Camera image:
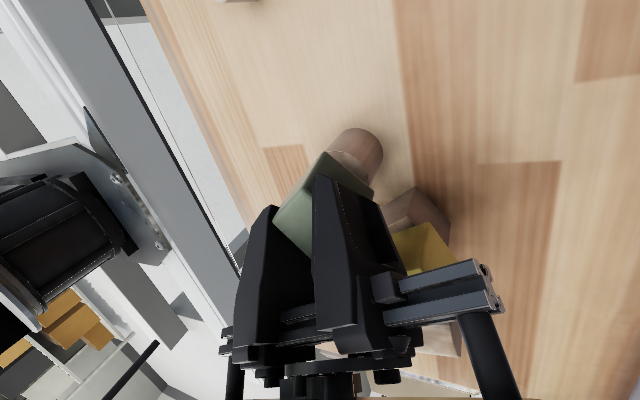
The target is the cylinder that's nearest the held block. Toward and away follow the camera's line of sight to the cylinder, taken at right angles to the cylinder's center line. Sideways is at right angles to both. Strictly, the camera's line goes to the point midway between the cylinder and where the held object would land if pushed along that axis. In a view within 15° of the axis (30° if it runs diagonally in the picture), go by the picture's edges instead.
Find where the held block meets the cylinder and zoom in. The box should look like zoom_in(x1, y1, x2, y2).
zoom_in(280, 110, 410, 240)
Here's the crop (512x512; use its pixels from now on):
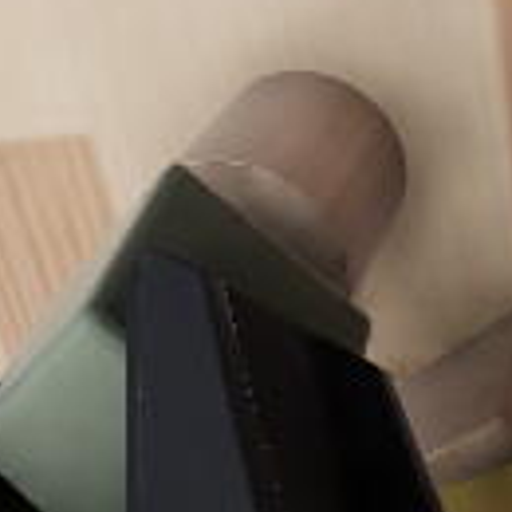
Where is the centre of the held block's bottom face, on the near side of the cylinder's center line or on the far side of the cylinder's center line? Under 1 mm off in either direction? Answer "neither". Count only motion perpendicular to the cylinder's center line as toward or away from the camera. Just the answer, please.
neither
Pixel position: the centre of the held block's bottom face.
[204, 313]
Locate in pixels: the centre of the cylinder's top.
[231, 274]
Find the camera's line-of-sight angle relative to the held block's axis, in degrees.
38.0°
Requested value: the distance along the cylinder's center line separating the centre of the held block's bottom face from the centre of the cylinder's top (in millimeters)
9.2 mm
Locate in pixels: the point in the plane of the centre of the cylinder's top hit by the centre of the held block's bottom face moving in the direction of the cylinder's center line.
[233, 273]
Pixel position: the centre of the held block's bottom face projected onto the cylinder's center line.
[202, 314]
